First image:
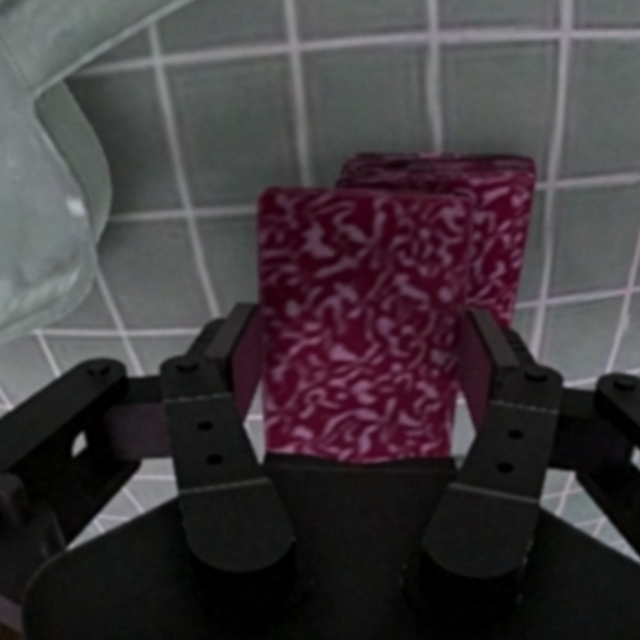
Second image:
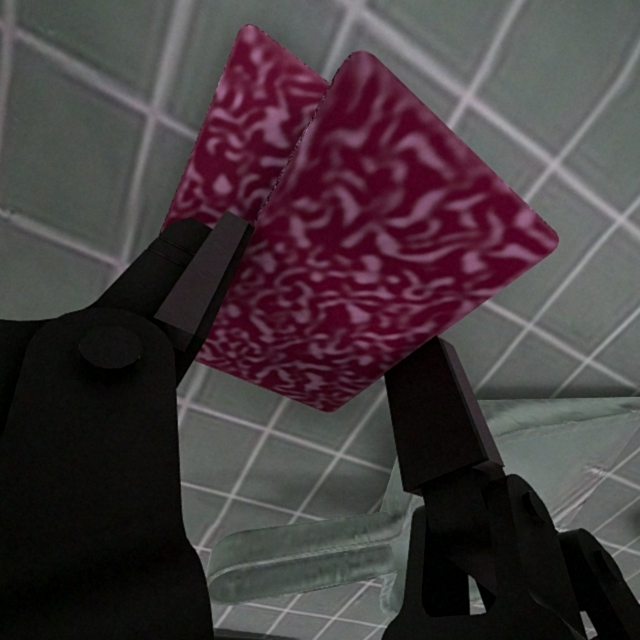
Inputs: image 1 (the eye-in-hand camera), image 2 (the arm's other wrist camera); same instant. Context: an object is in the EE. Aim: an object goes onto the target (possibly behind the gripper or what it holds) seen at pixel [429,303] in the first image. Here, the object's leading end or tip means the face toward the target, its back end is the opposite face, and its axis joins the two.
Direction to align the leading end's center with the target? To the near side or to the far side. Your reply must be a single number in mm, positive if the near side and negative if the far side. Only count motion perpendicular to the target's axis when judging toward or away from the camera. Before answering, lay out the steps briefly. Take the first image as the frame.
Leading end at (362, 344), target at (429, 303)
Gap along the axis ≈ 17.9 mm
Pushed straight on, it lands at (358, 304)
Its miss has a component of 11.0 px to the near side
Scale that way ≈ 2.47 px/mm
Offset = 11.0 / 2.47 = 4.5 mm
Answer: -4.5

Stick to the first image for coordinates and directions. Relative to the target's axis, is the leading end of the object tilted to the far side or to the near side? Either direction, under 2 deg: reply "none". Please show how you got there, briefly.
Leading end at (362, 344)
10 mm back along its center line: (362, 359)
If it were straight, that would be at (364, 369)
The difference has a component of 8.5 px to the near side
At about 2.61 px/mm, that's 8.5 / 2.61 = 3.3 mm
Its back end leans asin(3.3 / 10) = 19° that way, so its leading end points to the far side
Answer: Far side

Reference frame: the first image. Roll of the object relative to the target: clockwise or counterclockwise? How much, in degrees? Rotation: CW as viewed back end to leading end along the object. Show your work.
Across its leading end, its midline runs from (262, 339) to (462, 345)
Matched to the target, that would run from (262, 341) to (462, 343)
So it's rolled about 1° clockwise
Answer: Clockwise, 1 deg
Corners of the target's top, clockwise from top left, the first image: (336, 176), (540, 173), (494, 391), (339, 401)
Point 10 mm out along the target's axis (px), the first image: (435, 324)
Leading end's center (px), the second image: (335, 305)
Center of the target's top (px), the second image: (268, 247)
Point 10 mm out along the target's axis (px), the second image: (265, 254)
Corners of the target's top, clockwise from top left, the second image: (249, 15), (433, 165), (279, 389), (123, 319)
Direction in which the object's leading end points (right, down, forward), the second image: [0.04, -0.67, 0.74]
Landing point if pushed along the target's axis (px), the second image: (328, 284)

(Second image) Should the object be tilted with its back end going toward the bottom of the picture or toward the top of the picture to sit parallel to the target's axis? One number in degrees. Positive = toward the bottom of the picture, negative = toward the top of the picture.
-18

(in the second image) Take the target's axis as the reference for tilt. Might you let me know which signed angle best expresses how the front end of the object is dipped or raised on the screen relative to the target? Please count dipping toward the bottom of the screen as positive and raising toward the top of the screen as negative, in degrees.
-18°
